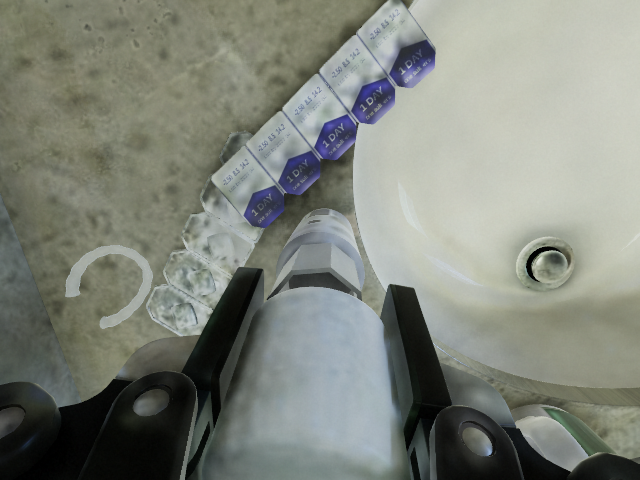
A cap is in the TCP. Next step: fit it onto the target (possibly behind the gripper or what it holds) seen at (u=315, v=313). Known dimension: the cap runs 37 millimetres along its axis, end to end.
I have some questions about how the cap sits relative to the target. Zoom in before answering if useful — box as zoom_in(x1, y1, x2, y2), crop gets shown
zoom_in(190, 130, 540, 480)
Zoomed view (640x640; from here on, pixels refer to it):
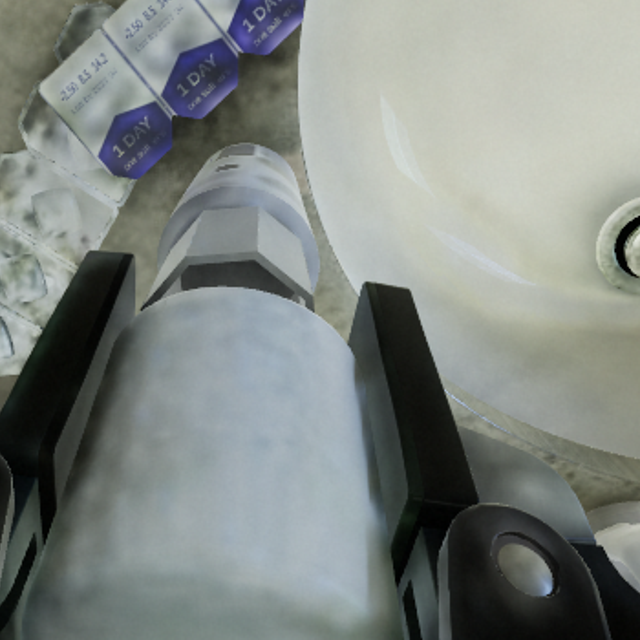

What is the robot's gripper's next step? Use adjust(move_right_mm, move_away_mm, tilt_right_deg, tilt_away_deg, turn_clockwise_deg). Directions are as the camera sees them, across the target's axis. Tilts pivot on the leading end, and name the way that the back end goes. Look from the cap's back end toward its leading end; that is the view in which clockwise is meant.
adjust(-1.6, -0.3, 1, -15, 0)

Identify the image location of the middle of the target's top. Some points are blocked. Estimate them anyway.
(229, 336)

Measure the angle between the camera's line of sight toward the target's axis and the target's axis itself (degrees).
25 deg

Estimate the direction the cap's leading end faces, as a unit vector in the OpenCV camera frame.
[0.08, -0.45, 0.89]

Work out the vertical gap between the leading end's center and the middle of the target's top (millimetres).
13.4 mm

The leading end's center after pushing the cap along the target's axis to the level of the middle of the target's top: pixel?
(238, 339)

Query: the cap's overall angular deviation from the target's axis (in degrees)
15 deg
